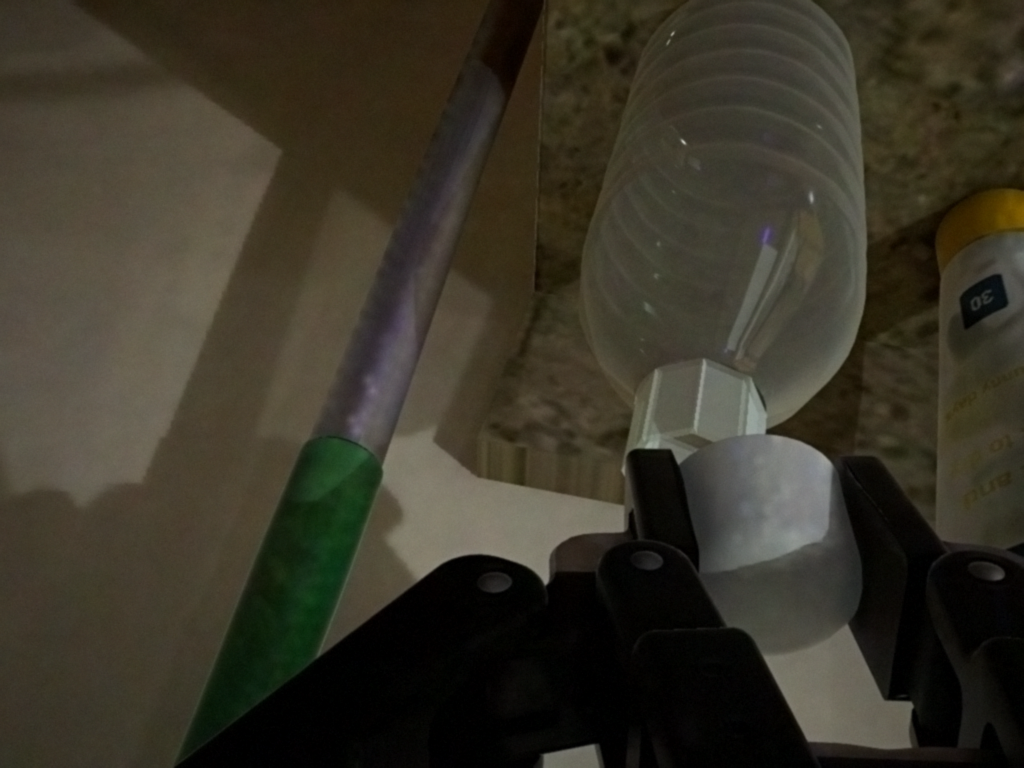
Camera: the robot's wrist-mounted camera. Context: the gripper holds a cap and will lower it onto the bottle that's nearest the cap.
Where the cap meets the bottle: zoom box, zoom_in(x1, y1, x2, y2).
zoom_in(600, 280, 1010, 690)
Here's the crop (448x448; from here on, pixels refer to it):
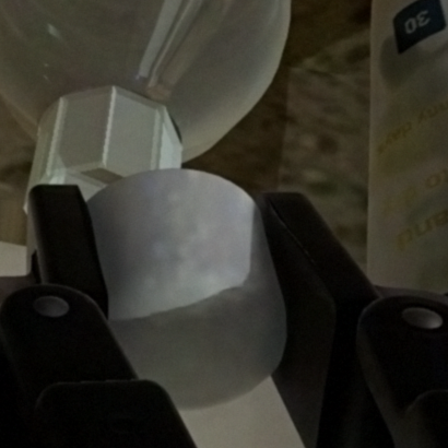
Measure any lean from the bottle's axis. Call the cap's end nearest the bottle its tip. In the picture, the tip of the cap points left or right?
left
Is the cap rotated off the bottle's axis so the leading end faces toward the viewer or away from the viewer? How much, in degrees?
Away, 2°
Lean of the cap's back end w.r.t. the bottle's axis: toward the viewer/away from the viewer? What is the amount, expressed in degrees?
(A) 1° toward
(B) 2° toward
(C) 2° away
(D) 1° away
B
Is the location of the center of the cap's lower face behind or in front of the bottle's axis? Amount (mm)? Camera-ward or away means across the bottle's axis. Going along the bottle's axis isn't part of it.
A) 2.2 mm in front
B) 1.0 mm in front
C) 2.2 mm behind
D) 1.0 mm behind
A
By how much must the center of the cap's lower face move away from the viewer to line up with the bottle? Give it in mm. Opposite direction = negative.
2.2
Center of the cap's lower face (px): (164, 239)
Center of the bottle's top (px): (98, 216)
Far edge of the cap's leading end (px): (156, 306)
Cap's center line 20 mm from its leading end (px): (184, 345)
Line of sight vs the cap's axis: 45°
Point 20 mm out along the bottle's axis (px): (84, 316)
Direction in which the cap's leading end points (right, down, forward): [0.05, -0.62, 0.78]
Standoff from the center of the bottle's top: 5.2 mm
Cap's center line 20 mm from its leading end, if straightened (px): (156, 346)
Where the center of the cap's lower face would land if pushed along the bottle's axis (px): (166, 214)
